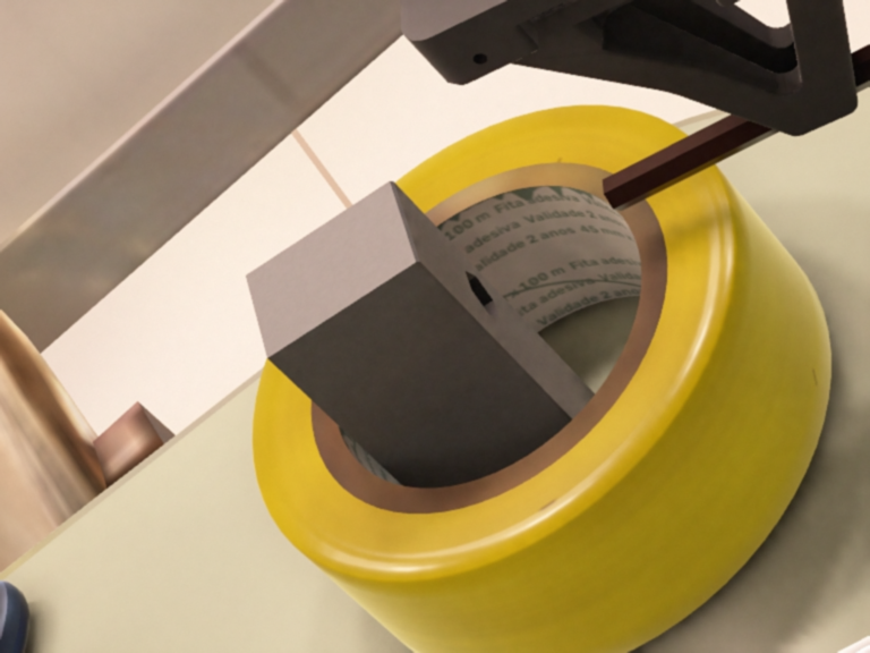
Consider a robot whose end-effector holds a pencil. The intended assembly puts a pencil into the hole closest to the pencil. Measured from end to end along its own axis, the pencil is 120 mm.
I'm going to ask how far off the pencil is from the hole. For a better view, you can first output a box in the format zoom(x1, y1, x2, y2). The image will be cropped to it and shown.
zoom(410, 0, 830, 420)
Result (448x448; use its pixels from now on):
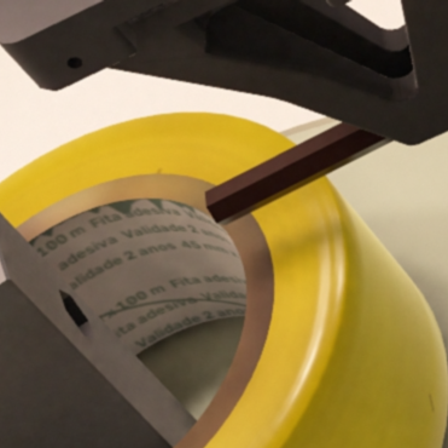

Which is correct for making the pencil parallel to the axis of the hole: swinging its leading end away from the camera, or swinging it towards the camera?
towards

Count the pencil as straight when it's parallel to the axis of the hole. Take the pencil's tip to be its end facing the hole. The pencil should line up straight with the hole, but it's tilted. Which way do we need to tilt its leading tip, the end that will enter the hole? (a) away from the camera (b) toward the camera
b

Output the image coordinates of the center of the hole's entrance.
(77, 315)

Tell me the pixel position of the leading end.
(214, 208)

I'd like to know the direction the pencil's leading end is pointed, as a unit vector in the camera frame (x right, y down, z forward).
[-0.80, 0.40, 0.45]

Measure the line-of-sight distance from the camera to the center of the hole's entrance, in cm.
64.4 cm

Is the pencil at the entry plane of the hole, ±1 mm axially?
no

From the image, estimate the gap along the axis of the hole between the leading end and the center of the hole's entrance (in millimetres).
33.5 mm

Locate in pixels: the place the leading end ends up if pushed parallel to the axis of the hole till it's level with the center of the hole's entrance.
(69, 302)

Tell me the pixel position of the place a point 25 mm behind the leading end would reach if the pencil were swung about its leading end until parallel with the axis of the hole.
(325, 137)

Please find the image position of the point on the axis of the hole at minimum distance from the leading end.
(222, 221)
